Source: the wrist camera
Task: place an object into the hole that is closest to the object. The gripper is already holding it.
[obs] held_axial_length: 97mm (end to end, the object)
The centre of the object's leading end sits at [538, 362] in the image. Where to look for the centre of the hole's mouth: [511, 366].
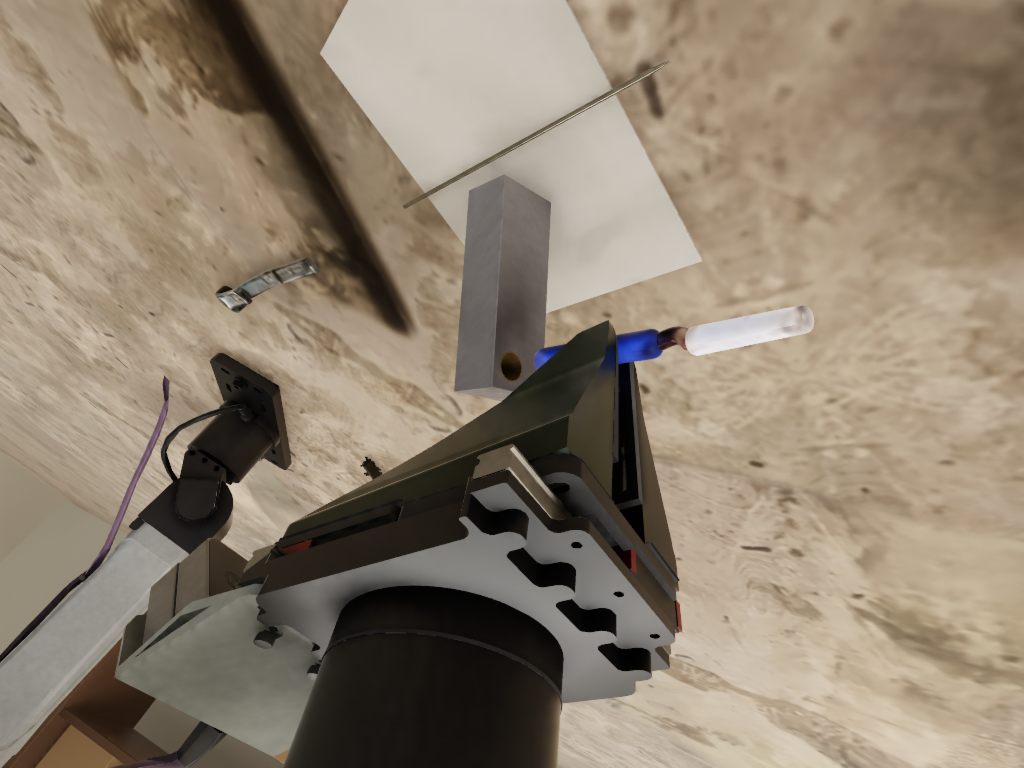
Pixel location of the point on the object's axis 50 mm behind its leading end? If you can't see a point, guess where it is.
[655, 341]

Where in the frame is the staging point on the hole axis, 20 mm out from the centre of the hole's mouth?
[550, 360]

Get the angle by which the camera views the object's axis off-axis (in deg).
49.5°

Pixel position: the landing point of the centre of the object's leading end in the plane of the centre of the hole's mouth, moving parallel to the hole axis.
[516, 365]

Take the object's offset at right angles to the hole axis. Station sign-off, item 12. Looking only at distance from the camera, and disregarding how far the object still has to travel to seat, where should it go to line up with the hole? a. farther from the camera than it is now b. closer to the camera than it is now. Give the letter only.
b
